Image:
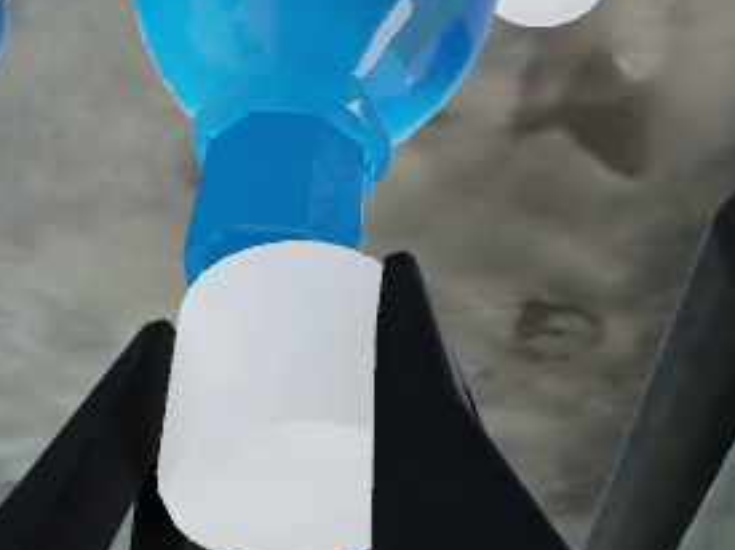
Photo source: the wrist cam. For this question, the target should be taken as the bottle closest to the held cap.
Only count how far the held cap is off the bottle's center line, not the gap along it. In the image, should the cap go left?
Yes
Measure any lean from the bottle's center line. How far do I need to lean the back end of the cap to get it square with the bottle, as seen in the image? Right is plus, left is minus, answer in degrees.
-5°
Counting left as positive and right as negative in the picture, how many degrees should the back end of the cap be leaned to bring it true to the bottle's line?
5°
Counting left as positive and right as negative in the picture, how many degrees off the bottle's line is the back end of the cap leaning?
-5°
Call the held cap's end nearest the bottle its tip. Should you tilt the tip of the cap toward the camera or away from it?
toward
